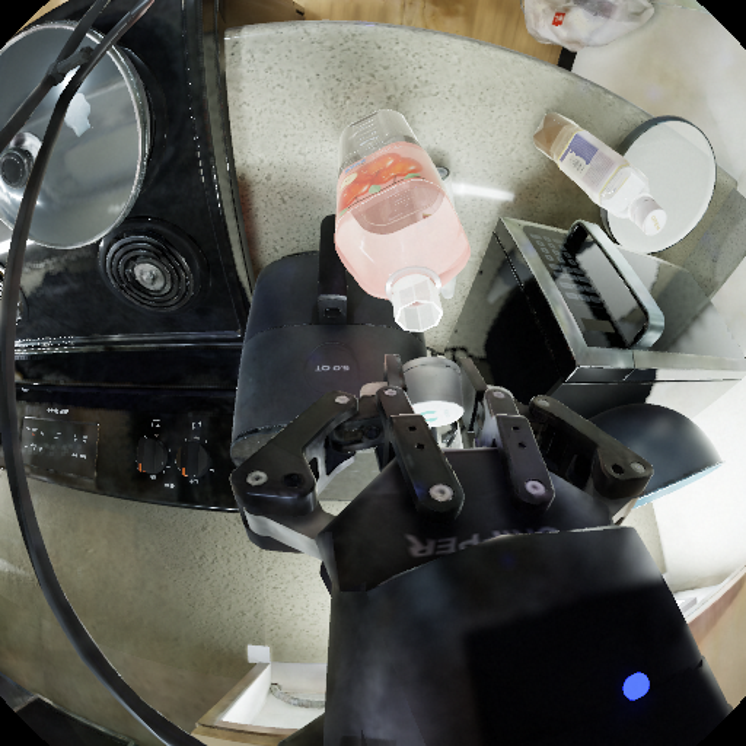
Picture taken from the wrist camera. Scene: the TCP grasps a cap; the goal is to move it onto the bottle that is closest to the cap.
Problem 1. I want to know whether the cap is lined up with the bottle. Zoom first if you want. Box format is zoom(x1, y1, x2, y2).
zoom(330, 260, 500, 430)
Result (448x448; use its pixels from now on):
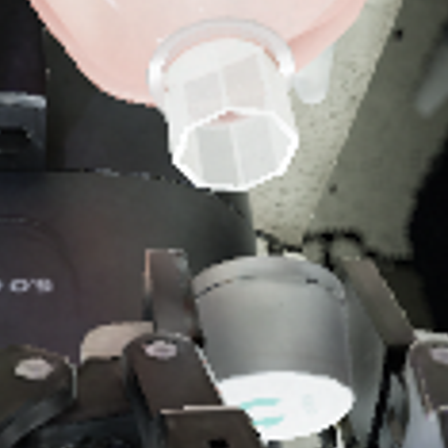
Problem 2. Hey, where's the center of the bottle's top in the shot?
(235, 150)
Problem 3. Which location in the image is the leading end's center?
(262, 300)
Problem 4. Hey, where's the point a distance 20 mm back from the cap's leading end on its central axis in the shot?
(269, 395)
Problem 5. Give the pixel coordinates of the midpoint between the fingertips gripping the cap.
(254, 300)
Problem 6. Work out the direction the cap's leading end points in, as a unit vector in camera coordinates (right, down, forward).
[0.01, -0.85, 0.52]
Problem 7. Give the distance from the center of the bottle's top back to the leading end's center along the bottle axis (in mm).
32.2 mm
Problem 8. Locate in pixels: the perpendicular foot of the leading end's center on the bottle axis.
(259, 280)
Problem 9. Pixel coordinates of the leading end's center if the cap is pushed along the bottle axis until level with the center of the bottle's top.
(239, 172)
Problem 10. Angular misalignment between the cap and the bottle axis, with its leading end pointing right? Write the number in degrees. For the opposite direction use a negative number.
4
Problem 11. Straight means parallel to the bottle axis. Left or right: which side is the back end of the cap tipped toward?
Left
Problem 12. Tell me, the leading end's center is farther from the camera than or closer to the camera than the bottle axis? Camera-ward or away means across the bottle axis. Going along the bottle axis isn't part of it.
farther
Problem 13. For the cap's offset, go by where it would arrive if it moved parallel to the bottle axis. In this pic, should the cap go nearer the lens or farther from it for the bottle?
Nearer
